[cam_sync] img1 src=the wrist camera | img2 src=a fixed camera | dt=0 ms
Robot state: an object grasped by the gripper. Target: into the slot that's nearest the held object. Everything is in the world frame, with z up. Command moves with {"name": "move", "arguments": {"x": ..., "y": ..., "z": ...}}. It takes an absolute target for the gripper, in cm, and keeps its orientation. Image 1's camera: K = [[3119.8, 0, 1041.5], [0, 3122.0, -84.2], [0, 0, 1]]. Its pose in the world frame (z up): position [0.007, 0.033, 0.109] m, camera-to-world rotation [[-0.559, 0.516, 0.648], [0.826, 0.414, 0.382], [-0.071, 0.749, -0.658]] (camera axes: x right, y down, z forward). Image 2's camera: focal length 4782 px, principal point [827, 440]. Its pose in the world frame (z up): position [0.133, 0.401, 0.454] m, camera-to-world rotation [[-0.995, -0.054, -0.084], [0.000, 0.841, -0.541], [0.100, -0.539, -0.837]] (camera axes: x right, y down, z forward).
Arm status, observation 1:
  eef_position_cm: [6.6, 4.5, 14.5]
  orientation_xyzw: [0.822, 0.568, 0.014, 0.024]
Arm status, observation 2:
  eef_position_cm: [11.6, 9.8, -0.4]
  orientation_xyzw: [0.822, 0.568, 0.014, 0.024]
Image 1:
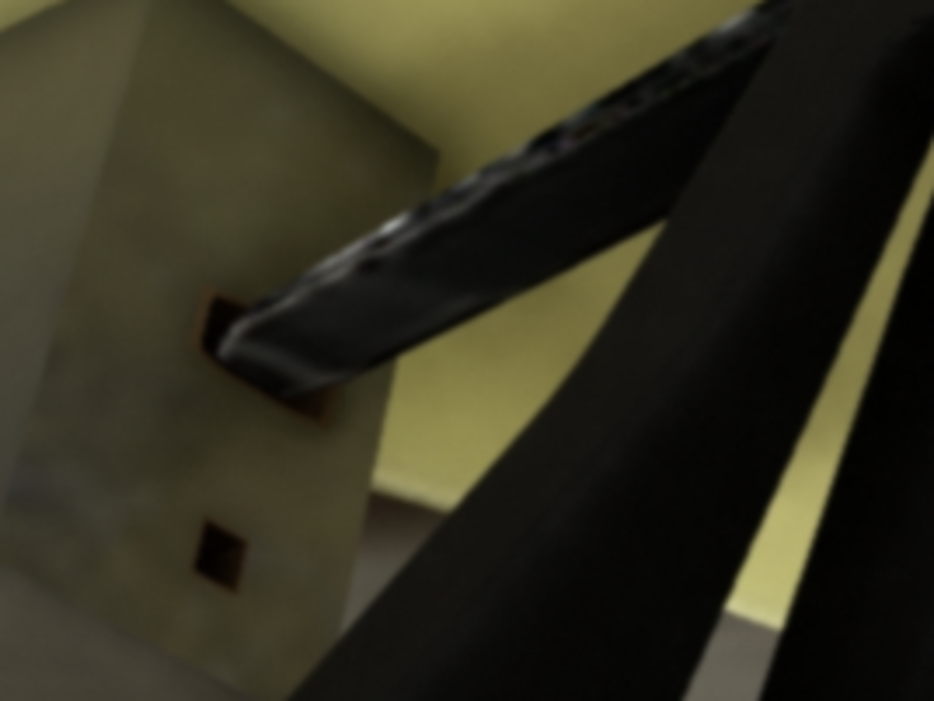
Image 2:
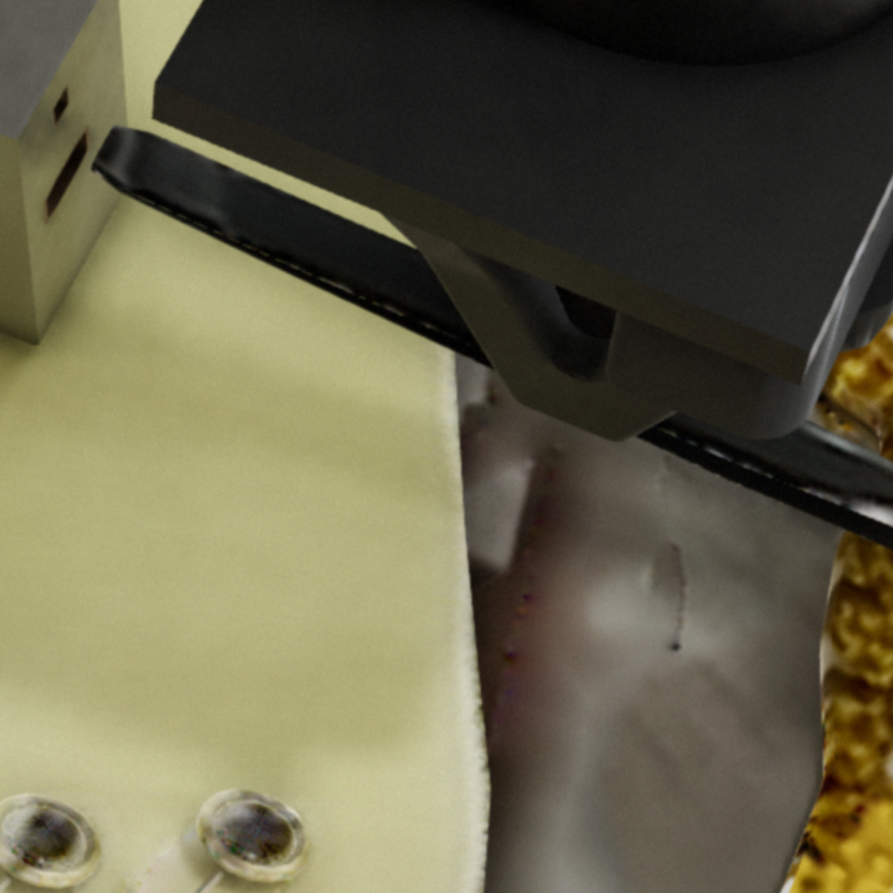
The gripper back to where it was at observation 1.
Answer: {"name": "move", "arguments": {"x": 6.6, "y": 4.5, "z": 14.5}}

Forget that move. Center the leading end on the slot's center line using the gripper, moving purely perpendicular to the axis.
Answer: {"name": "move", "arguments": {"x": 11.7, "y": 10.1, "z": -0.7}}
